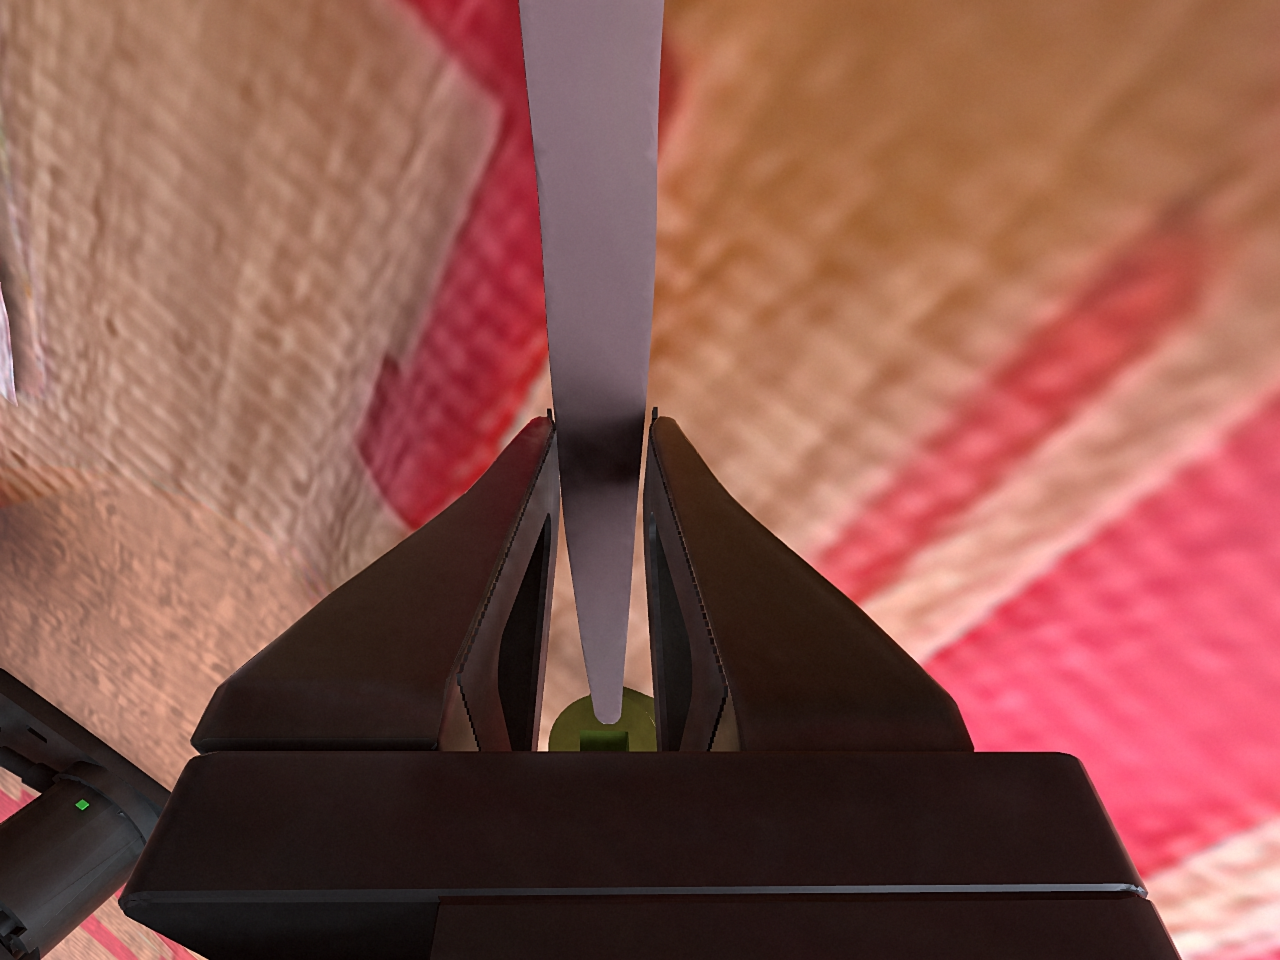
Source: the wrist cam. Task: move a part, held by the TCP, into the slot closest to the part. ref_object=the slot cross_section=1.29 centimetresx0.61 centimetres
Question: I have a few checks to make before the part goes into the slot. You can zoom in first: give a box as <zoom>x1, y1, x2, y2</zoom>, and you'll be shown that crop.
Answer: <zoom>510, 640, 690, 820</zoom>
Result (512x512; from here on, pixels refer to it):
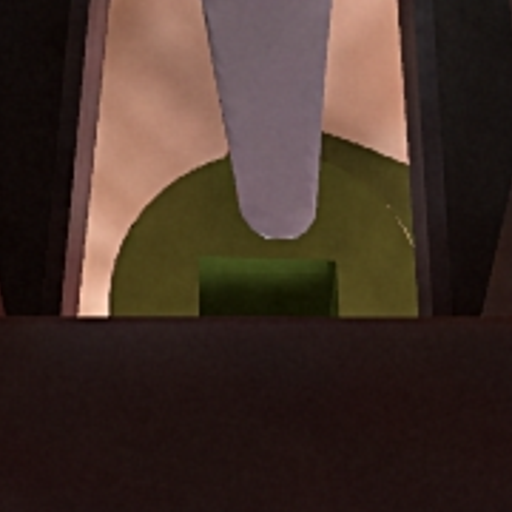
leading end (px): (278, 237)
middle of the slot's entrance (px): (268, 290)
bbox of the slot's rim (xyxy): [194, 256, 339, 324]
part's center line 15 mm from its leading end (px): (277, 122)
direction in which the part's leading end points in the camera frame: [-0.02, 0.84, 0.54]
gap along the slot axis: 5.9 mm
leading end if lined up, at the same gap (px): (271, 256)
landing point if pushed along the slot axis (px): (275, 271)
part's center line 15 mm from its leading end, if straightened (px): (286, 143)
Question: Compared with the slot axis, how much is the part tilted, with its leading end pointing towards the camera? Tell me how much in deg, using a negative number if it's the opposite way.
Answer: +8
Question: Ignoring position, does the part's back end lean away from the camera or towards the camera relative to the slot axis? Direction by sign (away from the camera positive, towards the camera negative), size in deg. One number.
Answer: +8
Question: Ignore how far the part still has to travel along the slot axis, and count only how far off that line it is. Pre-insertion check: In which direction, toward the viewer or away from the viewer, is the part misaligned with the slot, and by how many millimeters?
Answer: Away from the viewer, 1.9 mm
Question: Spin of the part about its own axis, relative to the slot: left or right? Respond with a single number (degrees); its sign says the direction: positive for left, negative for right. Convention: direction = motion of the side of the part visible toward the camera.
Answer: -1
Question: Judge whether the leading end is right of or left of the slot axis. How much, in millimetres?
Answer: 0.5 mm right
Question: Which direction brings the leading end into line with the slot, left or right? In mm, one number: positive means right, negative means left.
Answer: -0.5
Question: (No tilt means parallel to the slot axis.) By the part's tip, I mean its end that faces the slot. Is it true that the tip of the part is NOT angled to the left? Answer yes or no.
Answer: yes
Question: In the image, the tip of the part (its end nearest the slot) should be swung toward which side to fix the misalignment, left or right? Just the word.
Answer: left
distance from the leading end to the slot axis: 1.9 mm
